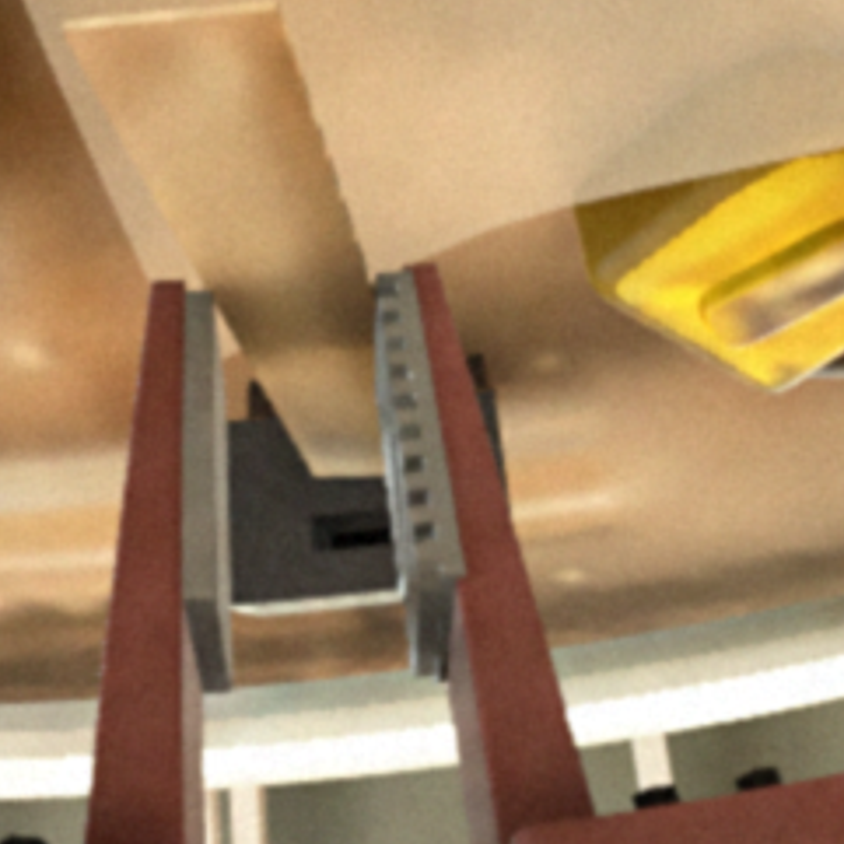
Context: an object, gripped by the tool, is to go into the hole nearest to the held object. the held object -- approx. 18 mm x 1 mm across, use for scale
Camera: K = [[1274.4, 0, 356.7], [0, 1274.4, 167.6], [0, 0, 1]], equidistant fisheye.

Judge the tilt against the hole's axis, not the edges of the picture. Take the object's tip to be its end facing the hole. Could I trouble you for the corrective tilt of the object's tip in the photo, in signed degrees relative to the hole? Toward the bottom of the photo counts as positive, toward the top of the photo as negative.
-12°

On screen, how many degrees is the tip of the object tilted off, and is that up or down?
12°, down

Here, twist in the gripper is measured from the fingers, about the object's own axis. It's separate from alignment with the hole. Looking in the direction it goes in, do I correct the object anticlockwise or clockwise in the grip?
anticlockwise

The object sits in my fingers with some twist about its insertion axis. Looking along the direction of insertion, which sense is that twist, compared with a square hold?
Clockwise

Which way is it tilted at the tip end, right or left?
right

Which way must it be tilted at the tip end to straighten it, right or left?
left

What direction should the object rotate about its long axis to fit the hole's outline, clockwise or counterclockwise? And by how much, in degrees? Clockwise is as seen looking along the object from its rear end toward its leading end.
counterclockwise, 7 degrees

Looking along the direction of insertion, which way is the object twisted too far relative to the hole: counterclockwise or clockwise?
clockwise

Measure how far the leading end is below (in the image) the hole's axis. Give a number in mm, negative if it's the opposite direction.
-5.2

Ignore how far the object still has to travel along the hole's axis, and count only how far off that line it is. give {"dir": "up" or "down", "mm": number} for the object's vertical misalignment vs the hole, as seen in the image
{"dir": "up", "mm": 5.2}

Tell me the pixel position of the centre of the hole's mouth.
(379, 526)

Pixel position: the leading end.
(374, 471)

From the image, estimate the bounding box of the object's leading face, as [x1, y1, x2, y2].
[315, 466, 435, 476]

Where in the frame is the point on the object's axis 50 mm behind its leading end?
(305, 322)

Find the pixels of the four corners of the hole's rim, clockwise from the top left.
(309, 516), (445, 500), (449, 536), (313, 552)

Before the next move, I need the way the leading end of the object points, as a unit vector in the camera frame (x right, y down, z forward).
[0.17, 0.55, 0.82]

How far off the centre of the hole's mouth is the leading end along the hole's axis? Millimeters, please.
Unclear when looking along the axis: probably 23 to 46 mm. A look from the side would settle it.

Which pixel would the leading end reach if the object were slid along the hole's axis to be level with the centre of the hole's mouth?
(388, 496)

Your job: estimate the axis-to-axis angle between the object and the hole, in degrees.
12 degrees
